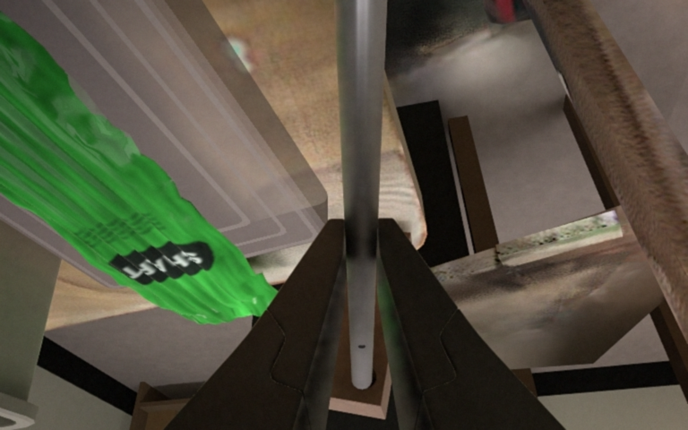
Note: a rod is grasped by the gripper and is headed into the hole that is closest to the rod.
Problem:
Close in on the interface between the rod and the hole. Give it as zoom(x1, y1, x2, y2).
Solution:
zoom(310, 330, 410, 430)
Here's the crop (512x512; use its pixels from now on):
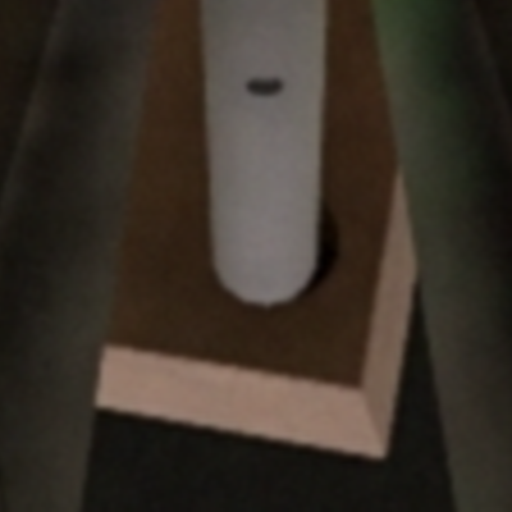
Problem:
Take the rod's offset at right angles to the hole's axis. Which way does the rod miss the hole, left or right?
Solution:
left
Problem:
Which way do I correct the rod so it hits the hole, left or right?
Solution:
right
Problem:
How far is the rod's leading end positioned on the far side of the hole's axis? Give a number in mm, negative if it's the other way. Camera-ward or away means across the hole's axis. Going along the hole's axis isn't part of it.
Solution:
-3.9
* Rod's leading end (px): [264, 257]
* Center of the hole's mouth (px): [282, 240]
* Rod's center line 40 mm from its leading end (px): [263, 32]
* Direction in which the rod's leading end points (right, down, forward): [0.03, 0.61, 0.79]
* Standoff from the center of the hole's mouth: 8.4 mm
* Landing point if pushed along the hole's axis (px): [279, 294]
